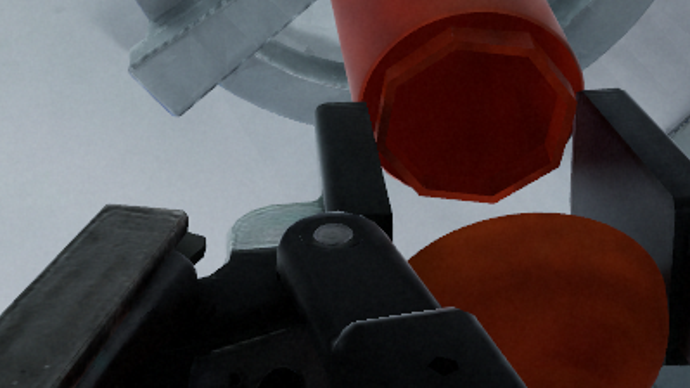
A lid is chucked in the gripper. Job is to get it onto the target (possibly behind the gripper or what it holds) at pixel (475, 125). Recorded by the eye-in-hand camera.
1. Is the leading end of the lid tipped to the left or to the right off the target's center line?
Left
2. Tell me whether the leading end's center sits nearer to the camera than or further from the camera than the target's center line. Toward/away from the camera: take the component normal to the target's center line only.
Further
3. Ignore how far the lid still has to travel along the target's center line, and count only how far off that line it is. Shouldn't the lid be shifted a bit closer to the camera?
Yes
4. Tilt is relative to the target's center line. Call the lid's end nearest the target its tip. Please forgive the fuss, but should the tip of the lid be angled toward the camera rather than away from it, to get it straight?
No
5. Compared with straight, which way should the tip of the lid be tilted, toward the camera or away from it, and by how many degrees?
Away from the camera, 4°
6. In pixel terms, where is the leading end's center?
[517, 318]
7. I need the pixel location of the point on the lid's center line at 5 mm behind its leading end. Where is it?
[525, 350]
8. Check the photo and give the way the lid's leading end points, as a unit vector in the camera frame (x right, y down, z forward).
[0.00, -0.53, 0.85]
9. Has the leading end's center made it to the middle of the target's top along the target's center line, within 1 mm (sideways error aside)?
No
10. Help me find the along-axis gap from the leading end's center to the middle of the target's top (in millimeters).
35 mm
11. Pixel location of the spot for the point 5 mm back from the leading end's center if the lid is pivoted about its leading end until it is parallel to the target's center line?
[524, 349]
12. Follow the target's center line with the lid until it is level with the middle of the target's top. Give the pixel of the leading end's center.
[477, 150]
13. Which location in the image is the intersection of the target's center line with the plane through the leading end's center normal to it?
[514, 291]
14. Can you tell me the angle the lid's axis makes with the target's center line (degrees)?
4°
